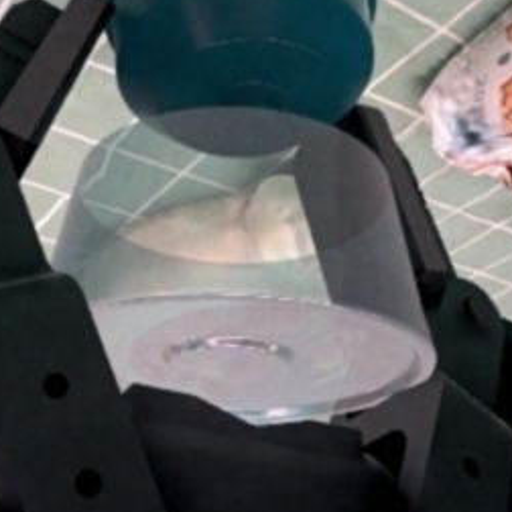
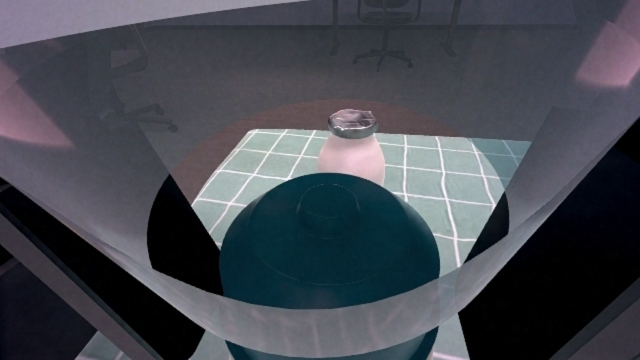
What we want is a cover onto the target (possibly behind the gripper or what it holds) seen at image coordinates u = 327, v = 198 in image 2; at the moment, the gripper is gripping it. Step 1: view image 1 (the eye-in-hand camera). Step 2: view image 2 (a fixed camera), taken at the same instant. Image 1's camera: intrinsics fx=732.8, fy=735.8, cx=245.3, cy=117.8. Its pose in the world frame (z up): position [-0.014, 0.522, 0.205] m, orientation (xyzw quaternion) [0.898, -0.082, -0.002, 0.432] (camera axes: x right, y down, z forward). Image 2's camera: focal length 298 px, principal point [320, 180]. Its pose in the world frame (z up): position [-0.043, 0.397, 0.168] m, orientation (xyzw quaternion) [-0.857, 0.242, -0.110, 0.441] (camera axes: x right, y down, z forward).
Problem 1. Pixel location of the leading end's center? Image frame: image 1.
[234, 198]
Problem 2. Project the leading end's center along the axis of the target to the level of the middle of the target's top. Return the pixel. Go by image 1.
[230, 147]
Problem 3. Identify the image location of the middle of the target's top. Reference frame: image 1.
[250, 125]
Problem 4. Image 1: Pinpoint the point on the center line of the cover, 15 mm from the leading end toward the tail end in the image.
[231, 291]
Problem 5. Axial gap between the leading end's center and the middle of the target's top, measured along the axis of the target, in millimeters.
9.7 mm
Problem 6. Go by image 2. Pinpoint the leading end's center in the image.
[322, 175]
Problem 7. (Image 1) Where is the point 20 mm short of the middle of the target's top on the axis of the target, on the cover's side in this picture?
[260, 237]
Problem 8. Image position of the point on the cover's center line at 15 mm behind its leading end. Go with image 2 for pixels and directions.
[311, 72]
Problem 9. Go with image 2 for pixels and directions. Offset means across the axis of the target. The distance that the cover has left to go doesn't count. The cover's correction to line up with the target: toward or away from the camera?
Away
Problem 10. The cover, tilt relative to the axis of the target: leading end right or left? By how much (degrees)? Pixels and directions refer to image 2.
3 deg right
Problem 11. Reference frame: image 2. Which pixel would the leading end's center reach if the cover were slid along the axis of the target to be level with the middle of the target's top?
[323, 223]
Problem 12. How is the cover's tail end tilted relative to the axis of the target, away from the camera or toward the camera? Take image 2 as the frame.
Toward
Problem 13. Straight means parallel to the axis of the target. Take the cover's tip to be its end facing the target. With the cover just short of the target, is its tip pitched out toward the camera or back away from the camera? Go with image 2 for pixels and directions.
Back away from the camera
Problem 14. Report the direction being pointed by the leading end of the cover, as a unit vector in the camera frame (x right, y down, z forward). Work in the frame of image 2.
[0.08, 0.75, 0.66]
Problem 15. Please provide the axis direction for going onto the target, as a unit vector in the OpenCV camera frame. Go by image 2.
[0.02, 0.81, 0.59]
